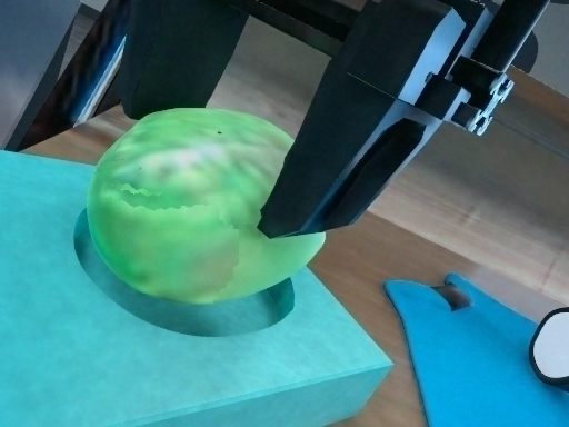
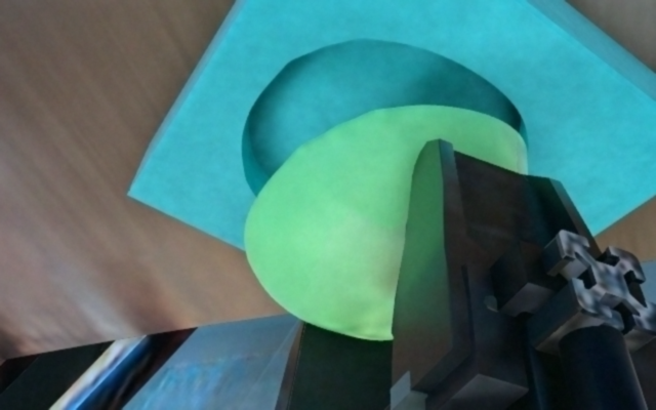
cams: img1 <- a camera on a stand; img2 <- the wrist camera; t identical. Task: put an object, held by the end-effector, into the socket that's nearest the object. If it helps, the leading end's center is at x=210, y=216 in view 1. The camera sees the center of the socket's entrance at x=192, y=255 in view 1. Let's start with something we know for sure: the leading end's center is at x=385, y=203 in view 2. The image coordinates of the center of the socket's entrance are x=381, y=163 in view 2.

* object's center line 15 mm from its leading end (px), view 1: x=214, y=172
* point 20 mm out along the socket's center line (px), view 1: x=219, y=198
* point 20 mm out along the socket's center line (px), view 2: x=381, y=222
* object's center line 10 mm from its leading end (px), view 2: x=401, y=238
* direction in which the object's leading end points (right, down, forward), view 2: [-0.29, -0.76, 0.58]
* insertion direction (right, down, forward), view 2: [0.06, -0.69, 0.72]
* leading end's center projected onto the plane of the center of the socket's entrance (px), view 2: x=384, y=162
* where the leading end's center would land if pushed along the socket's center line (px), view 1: x=191, y=257

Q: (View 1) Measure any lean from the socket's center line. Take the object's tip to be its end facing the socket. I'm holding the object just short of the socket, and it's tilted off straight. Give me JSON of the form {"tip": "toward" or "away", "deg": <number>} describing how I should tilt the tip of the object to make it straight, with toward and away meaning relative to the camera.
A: {"tip": "toward", "deg": 17.3}

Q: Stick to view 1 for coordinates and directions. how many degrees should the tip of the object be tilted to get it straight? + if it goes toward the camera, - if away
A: +17.3°

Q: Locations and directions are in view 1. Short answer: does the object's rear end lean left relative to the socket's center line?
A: yes

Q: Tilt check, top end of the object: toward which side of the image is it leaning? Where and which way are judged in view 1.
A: Left

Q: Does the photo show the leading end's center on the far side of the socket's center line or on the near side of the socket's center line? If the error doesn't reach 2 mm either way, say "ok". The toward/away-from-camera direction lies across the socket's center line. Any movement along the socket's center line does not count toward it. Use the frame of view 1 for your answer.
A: ok

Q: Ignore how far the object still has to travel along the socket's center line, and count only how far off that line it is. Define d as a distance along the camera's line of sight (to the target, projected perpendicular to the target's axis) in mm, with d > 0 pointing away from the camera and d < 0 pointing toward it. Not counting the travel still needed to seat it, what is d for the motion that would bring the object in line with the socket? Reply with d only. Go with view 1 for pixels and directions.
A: 0.9
